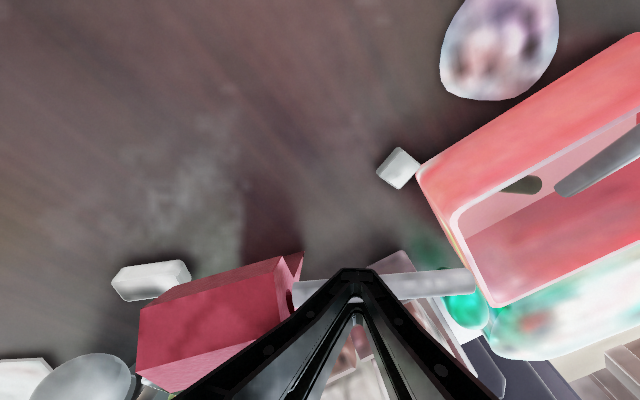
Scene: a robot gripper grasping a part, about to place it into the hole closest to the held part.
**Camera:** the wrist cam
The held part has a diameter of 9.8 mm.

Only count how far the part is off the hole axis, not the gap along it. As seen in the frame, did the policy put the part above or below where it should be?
Above
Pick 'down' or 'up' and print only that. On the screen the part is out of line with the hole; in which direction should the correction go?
down
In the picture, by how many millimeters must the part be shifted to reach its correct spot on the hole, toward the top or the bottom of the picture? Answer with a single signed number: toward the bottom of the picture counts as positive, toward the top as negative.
+2.5 mm
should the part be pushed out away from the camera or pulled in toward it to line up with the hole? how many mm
pushed out away from the camera, 3.3 mm
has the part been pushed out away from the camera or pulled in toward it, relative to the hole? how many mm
pulled in toward the camera, 3.3 mm
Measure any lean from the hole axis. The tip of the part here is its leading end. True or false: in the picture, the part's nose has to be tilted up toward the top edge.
False
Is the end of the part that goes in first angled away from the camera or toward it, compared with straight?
toward
